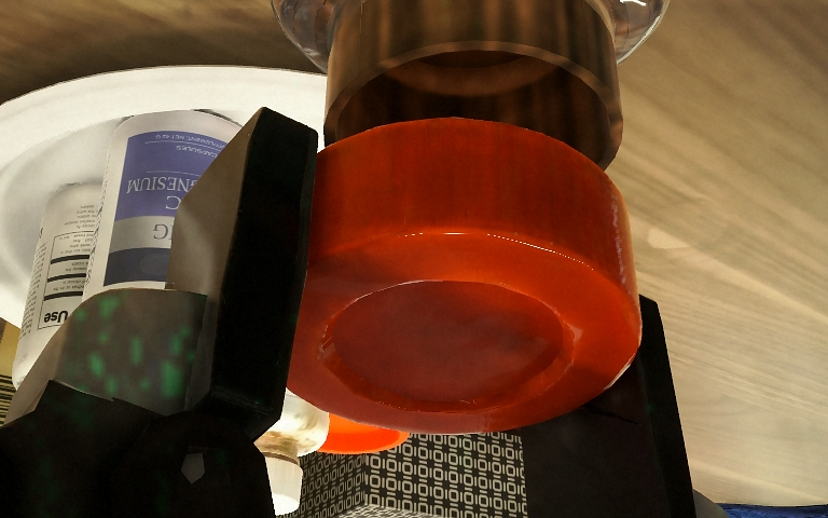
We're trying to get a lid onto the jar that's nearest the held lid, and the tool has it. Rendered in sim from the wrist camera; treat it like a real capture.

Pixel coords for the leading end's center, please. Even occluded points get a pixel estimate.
(446, 244)
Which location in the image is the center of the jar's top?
(472, 143)
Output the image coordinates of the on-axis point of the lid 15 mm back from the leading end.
(447, 350)
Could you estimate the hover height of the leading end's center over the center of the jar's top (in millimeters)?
12.1 mm
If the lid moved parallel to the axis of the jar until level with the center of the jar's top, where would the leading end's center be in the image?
(446, 162)
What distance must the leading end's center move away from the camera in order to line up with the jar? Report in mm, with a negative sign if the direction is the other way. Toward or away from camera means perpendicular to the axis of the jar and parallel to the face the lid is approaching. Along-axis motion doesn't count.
-4.1
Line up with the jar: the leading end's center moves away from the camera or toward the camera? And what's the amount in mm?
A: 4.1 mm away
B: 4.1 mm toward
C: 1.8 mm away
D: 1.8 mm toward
B
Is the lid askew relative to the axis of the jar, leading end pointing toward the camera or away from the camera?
away
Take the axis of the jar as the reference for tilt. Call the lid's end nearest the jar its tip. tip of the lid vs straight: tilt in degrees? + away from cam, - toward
+7°
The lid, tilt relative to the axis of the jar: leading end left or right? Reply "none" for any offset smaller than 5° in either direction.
none
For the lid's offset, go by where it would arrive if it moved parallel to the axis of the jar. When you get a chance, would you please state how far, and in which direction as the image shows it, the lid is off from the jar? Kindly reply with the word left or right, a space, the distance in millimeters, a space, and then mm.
left 3.3 mm
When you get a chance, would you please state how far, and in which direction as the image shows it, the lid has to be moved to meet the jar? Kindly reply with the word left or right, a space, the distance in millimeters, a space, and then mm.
right 3.3 mm
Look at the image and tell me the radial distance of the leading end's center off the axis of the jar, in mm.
5.3 mm
